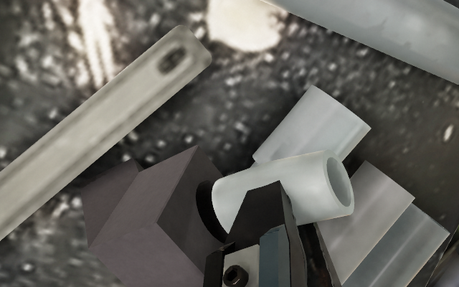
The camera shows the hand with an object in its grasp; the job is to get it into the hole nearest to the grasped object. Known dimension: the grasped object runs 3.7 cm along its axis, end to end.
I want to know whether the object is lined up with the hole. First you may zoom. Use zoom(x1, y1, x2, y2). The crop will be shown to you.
zoom(120, 67, 340, 287)
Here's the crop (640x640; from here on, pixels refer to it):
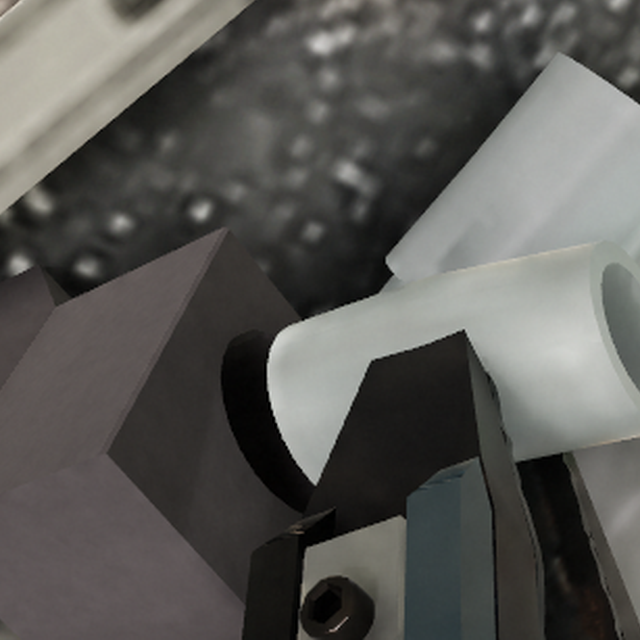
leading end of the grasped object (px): (327, 414)
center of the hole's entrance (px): (288, 424)
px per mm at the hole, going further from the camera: 5.3
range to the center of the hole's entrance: 16.0 cm
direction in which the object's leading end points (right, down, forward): [-0.79, 0.28, 0.55]
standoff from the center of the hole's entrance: 6.6 mm
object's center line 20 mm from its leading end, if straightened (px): (482, 357)
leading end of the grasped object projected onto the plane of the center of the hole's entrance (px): (280, 431)
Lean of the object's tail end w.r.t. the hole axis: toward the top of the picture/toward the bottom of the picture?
down
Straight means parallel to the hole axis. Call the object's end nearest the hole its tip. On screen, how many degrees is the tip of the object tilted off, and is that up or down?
5°, up
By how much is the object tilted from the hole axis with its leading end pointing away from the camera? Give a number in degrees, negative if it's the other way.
1
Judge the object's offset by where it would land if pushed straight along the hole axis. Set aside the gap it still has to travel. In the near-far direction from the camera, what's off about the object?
It's too near the camera.
